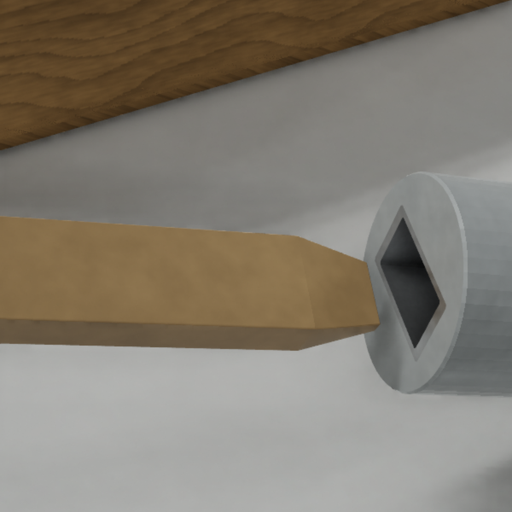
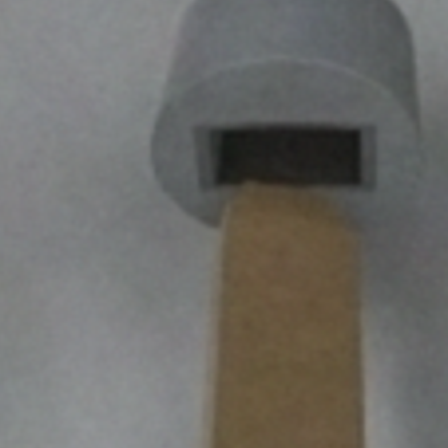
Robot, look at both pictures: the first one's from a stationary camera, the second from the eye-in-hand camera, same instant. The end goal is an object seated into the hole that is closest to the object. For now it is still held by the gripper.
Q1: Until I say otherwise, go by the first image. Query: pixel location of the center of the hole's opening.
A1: [408, 281]
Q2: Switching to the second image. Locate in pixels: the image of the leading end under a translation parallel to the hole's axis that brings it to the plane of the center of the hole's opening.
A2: [287, 175]
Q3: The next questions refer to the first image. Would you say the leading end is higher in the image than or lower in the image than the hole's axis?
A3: lower
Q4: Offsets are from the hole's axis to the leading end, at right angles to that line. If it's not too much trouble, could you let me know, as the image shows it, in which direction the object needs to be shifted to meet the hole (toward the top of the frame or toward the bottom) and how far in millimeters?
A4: Toward the top of the frame, 3 mm
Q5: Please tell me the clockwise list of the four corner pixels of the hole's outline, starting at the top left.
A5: [402, 216], [440, 302], [414, 349], [379, 263]
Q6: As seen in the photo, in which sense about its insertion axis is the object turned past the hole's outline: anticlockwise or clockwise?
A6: clockwise
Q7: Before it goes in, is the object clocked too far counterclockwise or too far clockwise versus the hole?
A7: clockwise
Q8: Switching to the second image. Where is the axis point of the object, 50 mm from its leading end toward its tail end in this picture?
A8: [282, 387]
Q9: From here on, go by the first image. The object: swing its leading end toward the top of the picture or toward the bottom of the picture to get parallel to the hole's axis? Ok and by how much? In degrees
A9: down, 1°
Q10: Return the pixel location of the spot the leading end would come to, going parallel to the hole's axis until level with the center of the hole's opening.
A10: [400, 298]
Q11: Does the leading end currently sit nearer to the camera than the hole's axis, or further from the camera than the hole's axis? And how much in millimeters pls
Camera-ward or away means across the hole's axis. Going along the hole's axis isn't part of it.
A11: further, 3 mm
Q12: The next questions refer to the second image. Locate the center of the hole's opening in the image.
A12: [286, 156]
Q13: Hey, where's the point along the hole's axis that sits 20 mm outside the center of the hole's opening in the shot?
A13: [281, 220]
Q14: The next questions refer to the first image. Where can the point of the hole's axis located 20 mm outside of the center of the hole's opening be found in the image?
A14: [302, 273]
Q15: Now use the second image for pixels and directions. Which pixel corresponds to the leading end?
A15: [285, 193]
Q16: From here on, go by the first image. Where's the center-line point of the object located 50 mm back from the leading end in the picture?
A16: [85, 283]
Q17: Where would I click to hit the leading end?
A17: [371, 296]
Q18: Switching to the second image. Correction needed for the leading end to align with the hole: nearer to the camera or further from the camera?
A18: nearer
